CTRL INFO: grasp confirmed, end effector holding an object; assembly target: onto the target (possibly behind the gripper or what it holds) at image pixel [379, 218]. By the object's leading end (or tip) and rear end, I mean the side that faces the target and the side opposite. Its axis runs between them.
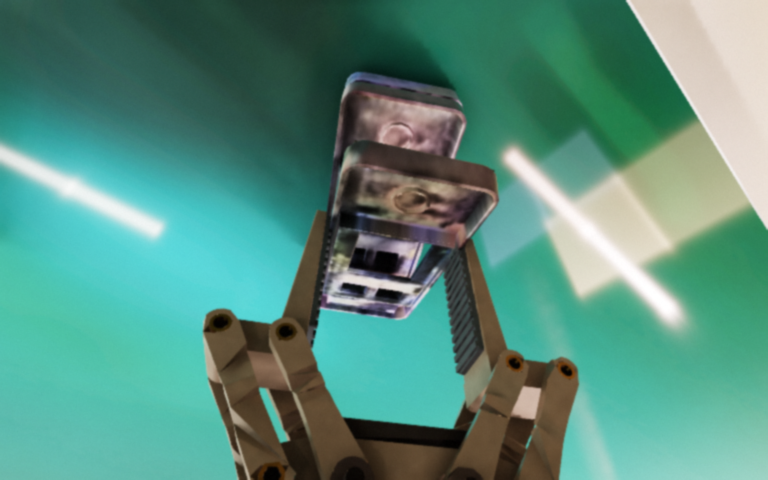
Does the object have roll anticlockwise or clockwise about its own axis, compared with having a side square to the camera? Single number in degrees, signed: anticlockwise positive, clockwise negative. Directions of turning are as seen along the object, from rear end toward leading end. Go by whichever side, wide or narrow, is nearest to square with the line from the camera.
-11

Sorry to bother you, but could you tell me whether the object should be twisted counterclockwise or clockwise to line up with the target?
Counterclockwise

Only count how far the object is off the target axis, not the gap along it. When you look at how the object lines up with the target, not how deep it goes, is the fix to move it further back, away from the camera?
Yes
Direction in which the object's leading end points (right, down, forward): [0.06, -0.85, 0.53]

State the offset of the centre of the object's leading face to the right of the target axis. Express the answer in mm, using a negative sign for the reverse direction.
2.9

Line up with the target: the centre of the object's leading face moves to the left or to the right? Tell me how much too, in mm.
2.9 mm left
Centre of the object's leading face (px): [385, 243]

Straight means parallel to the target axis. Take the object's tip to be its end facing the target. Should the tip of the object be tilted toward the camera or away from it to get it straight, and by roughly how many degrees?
Away from the camera, 16°

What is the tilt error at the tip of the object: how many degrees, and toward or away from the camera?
16° toward the camera
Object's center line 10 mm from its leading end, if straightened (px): [385, 258]
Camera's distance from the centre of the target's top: 21.6 cm
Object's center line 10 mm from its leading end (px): [384, 261]

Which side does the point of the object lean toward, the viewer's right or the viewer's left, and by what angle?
The viewer's right, 4°

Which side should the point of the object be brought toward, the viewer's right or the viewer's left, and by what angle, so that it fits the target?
The viewer's left, 4°
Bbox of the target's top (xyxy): [315, 87, 472, 302]
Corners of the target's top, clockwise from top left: [342, 87], [472, 112], [404, 302], [315, 291]
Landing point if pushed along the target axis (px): [385, 212]
